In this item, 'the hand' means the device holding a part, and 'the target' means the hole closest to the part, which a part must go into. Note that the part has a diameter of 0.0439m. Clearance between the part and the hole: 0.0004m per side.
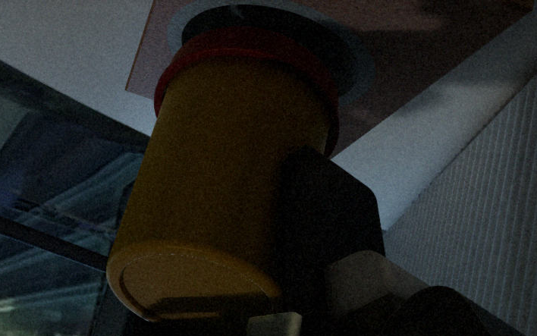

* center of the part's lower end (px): [252, 94]
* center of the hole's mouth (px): [269, 60]
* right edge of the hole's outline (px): [356, 82]
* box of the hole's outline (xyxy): [181, 4, 358, 105]
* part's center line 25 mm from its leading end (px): [230, 172]
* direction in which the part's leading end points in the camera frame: [0.19, -0.76, 0.62]
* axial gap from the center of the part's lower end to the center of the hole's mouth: 10.4 mm
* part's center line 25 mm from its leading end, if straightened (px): [228, 189]
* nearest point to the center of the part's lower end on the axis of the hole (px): [260, 97]
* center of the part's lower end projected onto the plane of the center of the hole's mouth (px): [261, 58]

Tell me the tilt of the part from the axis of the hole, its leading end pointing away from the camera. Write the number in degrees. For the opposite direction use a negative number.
18

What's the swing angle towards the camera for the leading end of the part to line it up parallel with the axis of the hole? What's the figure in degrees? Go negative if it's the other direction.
18

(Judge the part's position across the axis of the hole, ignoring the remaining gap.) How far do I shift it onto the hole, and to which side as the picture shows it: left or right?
2.0 mm to the right

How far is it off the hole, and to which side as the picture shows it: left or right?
2.0 mm to the left
